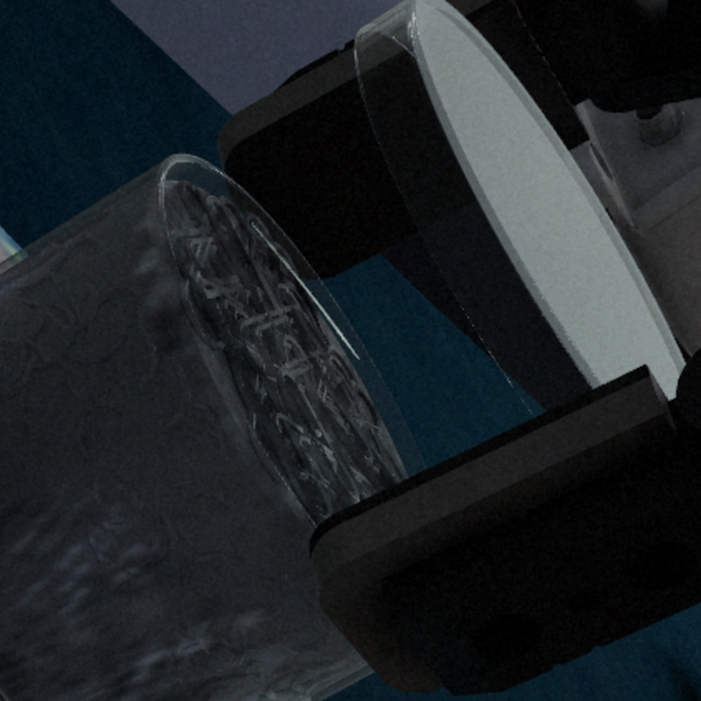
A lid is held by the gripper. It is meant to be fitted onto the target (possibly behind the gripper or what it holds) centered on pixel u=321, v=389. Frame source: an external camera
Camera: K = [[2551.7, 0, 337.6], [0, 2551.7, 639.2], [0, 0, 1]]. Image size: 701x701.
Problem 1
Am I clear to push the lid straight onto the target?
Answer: Yes. It's lined up and straight, so slide it straight on.
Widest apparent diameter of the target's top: 546 px
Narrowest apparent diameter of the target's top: 138 px
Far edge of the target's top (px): [376, 357]
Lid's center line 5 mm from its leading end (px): [556, 252]
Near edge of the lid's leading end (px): [461, 308]
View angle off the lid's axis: 79°
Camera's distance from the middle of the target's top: 27.1 cm
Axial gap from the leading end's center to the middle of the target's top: 2.37 cm
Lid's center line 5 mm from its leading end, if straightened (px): [557, 252]
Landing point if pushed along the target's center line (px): [322, 389]
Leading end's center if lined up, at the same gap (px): [514, 276]
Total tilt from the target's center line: 2°
